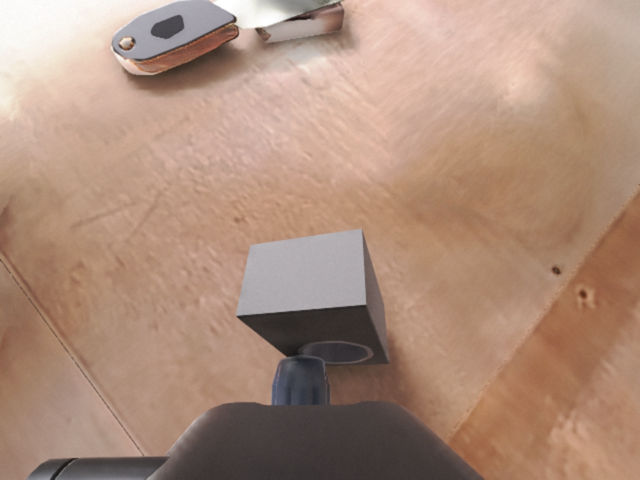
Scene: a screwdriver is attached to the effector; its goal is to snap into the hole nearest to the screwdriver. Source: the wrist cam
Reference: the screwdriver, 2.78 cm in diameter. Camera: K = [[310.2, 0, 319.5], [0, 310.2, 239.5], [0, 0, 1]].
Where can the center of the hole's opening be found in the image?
[335, 353]
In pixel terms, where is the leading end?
[301, 354]
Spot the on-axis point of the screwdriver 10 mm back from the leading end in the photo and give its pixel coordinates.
[301, 376]
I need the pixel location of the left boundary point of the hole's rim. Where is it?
[302, 352]
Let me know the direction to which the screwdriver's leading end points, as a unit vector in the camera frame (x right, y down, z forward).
[0.00, -0.94, 0.35]
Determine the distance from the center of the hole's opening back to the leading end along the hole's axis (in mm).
2.0
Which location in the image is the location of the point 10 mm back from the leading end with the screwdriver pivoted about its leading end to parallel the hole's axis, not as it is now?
[300, 375]
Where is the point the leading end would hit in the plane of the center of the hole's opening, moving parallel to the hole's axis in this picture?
[301, 350]
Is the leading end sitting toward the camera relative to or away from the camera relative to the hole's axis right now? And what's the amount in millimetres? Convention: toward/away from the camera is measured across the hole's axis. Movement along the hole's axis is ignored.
2.7 mm toward
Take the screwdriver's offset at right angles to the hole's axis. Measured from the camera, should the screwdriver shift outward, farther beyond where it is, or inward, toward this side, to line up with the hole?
Outward
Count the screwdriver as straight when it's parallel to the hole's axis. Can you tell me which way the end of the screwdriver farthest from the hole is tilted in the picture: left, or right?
Right
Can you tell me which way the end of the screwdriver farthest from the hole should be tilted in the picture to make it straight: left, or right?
Left
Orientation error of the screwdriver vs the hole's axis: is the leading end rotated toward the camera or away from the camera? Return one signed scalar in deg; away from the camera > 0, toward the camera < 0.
-15.8
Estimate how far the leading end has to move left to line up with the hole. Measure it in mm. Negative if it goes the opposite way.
-17.2
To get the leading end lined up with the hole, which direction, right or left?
right
